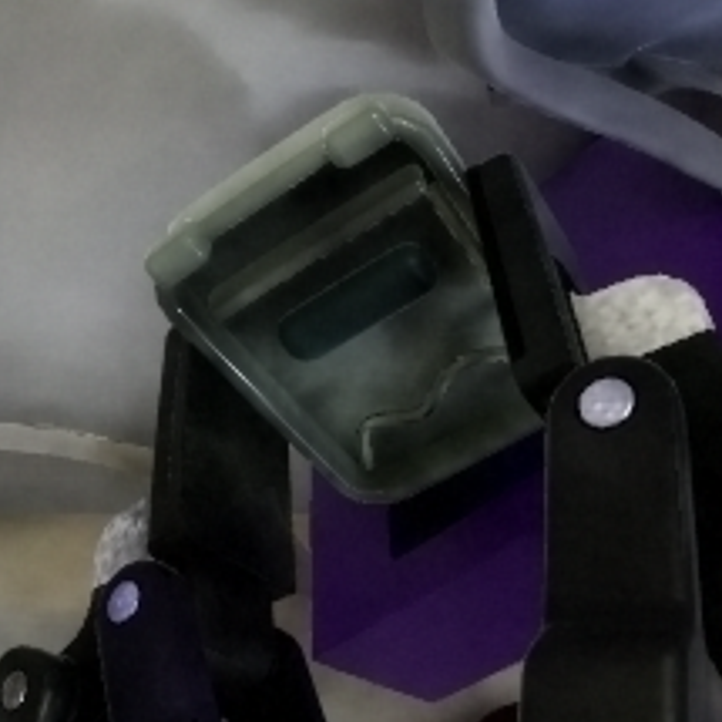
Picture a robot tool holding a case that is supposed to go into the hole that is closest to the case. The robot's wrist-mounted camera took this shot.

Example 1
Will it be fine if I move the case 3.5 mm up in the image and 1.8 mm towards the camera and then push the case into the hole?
No. That move goes the wrong way. Tilt the case's back end 13° down in the image and 3° away from the camera, pivoting on its leading end. Turn it 6° clockwise, as seen from its back end. Shift the case 3.5 mm down in the image and 1.8 mm towards the camera. Then guide it straight in.

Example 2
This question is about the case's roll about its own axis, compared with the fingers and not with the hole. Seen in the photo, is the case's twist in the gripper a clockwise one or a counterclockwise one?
It's a counterclockwise twist.

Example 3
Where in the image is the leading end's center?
[478, 440]

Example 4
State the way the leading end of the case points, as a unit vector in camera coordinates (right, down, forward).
[0.48, 0.63, 0.61]

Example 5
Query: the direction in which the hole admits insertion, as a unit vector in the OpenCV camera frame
[0.65, 0.47, 0.59]

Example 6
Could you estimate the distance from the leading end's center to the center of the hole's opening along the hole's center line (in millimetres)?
3.2 mm

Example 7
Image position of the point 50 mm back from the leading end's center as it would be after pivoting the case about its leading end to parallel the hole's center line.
[225, 264]

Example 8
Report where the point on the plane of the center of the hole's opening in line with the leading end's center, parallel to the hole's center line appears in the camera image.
[491, 449]
